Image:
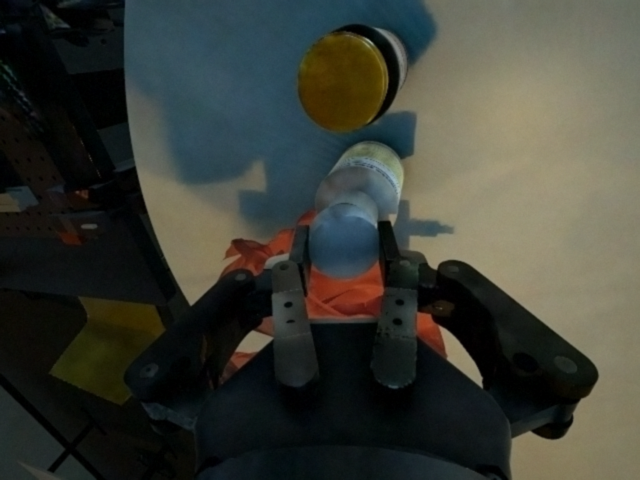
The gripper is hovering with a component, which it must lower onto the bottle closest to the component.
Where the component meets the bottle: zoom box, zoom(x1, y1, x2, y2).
zoom(280, 170, 390, 280)
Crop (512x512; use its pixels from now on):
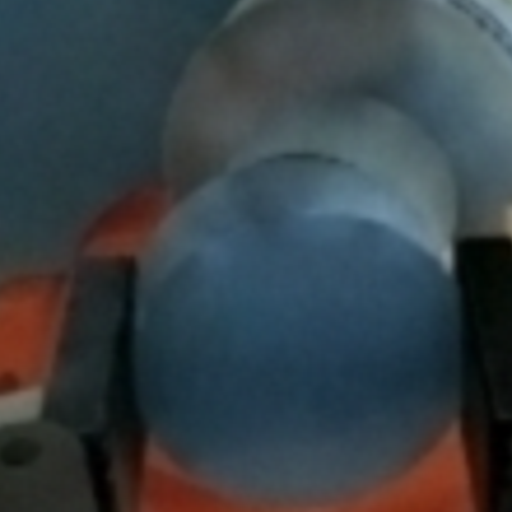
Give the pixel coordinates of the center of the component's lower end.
[290, 307]
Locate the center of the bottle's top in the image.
[310, 263]
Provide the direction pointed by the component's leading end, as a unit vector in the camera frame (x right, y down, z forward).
[-0.04, -0.47, 0.88]
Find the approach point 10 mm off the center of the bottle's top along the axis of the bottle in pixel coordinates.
[293, 301]
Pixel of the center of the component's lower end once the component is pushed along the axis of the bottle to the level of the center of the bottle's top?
[309, 263]
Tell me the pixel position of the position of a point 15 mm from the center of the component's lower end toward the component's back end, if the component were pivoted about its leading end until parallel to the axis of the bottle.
[261, 372]
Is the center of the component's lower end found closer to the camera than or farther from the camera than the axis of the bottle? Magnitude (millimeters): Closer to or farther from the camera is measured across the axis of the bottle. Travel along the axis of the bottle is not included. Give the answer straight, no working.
farther, 0.1 mm
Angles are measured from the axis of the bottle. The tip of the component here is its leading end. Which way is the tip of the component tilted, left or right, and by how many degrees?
Left, 16 degrees
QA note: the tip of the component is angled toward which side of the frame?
Left
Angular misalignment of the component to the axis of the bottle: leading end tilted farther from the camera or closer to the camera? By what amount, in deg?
farther, 10°
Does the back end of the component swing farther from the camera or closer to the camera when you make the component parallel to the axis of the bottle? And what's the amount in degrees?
farther, 10°
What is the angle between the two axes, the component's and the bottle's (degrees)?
19°
